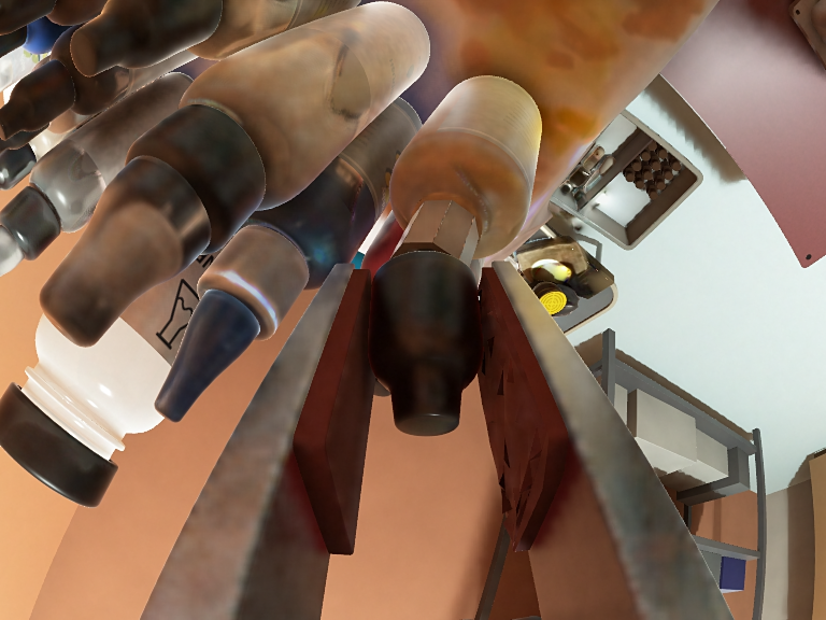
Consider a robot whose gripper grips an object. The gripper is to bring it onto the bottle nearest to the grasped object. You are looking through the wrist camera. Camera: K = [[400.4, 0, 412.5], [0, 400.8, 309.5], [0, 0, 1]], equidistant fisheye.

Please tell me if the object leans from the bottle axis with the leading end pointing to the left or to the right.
Left
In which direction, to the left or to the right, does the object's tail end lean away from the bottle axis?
Right
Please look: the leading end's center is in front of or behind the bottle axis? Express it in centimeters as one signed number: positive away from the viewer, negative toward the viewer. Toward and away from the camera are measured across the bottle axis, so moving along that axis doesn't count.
0.03
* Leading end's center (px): (424,287)
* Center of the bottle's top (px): (426,271)
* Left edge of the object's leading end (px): (372,278)
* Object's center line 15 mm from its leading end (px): (425,357)
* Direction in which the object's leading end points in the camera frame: [0.01, -0.79, 0.61]
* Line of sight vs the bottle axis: 47°
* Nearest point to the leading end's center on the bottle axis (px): (420,284)
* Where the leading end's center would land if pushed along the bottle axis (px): (429,274)
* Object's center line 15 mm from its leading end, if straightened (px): (397,351)
